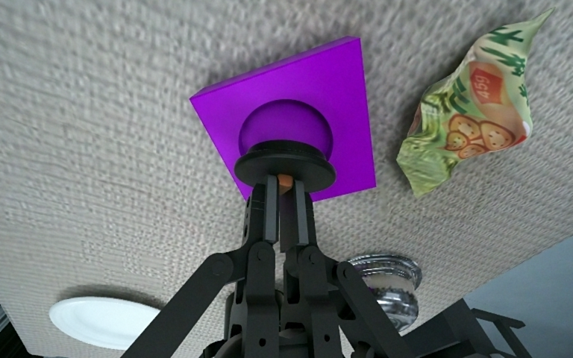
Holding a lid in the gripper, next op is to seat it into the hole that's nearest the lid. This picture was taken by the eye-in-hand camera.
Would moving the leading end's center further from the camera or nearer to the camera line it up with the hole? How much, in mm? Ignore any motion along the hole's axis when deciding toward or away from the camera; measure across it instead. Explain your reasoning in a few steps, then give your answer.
Leading end at [286, 160], hole at [285, 147]
Gap along the axis ≈ 15.5 mm
Pushed straight in, it lands at [286, 148]
Its miss has a component of 1.1 px further from the camera
Scale that way ≈ 1.36 px/mm
Offset = 1.1 / 1.36 = 0.8 mm
Answer: nearer, 0.8 mm
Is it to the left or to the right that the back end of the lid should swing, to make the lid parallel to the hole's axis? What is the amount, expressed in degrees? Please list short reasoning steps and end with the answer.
Leading end at [286, 160]
10 mm back along its center line: [284, 175]
If it were straight, that would be at [286, 168]
The difference has a component of 1.2 px to the left
At about 1.72 px/mm, that's 1.2 / 1.72 = 0.7 mm
Its back end leans asin(0.7 / 10) = 4° that way, so its leading end points to the right
Answer: right, 4°
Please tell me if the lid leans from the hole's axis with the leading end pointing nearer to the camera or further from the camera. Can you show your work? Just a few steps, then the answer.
If it were straight, the lid would be seen about 30° from end-on
It's seen about 64° from end-on
Its back end leans 64 - 30 = 34° further from the camera, so its leading end points nearer to the camera
Answer: nearer
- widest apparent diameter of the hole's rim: 95 px
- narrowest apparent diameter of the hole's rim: 86 px
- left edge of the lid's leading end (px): [246, 157]
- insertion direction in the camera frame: [0.00, -0.57, 0.82]
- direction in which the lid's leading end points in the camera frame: [0.07, -0.93, 0.36]
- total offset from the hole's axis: 0.8 mm
